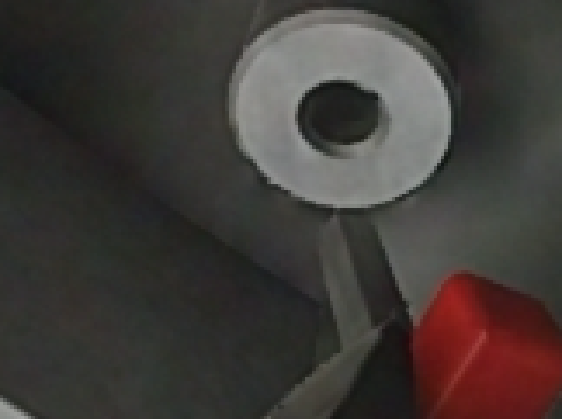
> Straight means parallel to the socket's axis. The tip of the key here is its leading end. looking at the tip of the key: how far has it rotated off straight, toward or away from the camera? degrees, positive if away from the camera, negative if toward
+12.5°
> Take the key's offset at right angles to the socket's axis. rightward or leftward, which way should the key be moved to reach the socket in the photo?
leftward
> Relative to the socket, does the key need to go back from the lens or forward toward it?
Forward toward the lens, 7.3 mm.
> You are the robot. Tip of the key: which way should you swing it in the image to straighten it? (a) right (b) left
a
